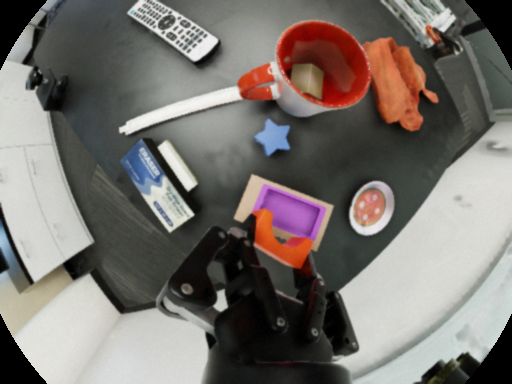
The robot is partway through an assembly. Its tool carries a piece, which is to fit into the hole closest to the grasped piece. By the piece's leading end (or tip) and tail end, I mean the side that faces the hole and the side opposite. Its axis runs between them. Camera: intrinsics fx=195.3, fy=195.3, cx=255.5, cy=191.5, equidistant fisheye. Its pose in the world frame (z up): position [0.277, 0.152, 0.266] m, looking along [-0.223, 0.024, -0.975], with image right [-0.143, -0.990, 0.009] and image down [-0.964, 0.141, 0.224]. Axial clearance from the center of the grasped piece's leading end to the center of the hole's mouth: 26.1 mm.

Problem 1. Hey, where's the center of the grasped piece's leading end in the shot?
[269, 239]
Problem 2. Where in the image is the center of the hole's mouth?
[289, 212]
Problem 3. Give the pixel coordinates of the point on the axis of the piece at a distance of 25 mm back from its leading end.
[281, 240]
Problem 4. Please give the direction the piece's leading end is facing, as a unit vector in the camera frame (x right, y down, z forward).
[-0.36, 0.18, 0.92]
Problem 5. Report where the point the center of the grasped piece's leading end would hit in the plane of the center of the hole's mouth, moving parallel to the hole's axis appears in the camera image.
[270, 237]
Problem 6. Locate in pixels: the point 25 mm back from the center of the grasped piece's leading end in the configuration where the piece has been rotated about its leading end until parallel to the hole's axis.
[269, 241]
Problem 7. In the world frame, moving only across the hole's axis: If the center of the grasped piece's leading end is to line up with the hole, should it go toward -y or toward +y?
-y
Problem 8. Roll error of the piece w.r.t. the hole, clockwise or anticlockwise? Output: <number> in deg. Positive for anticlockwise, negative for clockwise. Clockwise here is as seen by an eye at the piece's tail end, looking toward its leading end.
-9.8
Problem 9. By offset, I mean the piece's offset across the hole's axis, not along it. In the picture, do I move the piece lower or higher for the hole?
Move it higher in the picture.
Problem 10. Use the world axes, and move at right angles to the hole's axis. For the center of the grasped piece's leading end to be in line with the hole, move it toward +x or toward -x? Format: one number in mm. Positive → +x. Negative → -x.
+23.4
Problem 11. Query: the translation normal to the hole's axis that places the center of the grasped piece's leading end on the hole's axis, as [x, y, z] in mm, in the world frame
[23.4, -24.8, -8.2]
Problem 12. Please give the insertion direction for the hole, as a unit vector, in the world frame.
[-0.38, -0.05, -0.92]
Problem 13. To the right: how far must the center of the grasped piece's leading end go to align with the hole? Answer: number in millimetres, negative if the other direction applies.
+21.2
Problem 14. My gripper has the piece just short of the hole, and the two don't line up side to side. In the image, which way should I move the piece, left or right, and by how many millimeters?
Right, 21.2 mm
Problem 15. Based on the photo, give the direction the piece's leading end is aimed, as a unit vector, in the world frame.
[-0.32, 0.40, -0.86]
